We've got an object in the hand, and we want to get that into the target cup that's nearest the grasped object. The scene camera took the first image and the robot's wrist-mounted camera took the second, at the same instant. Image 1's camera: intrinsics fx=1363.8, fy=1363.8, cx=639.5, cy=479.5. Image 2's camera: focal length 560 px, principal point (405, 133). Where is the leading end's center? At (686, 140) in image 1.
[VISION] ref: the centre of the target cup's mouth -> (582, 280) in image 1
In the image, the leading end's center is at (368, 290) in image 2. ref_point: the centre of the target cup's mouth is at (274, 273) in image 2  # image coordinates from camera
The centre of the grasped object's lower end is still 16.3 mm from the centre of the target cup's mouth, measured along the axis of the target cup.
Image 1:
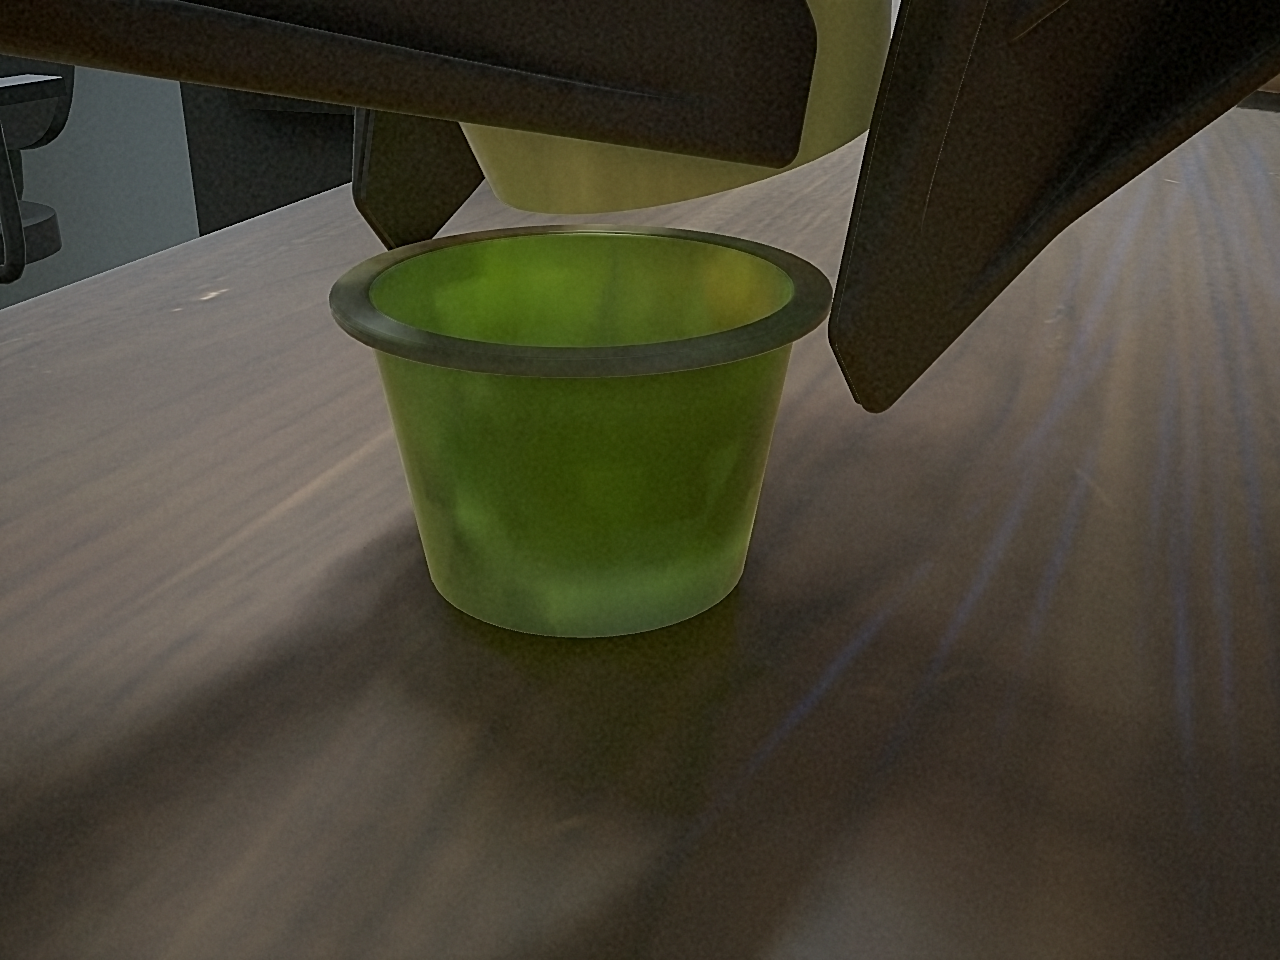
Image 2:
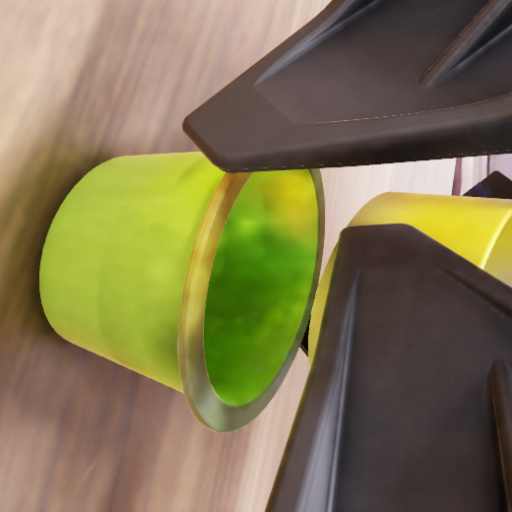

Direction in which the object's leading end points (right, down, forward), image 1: [0.22, 0.86, 0.47]
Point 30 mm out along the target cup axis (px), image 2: (424, 298)
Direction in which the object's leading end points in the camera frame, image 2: [-0.89, -0.19, 0.42]
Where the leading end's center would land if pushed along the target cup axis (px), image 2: (295, 278)
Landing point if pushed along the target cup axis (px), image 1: (684, 290)
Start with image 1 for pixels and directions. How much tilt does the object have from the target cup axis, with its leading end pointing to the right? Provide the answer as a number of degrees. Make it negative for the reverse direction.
13
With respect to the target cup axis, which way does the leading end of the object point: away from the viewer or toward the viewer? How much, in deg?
Away, 5°
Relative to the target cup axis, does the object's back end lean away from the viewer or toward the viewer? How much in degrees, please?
Toward, 5°
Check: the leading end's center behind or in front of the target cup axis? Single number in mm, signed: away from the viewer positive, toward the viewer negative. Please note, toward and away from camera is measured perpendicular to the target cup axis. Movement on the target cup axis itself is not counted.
-4.2
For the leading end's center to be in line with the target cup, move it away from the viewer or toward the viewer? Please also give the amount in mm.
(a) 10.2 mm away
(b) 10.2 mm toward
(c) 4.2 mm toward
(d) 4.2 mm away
d
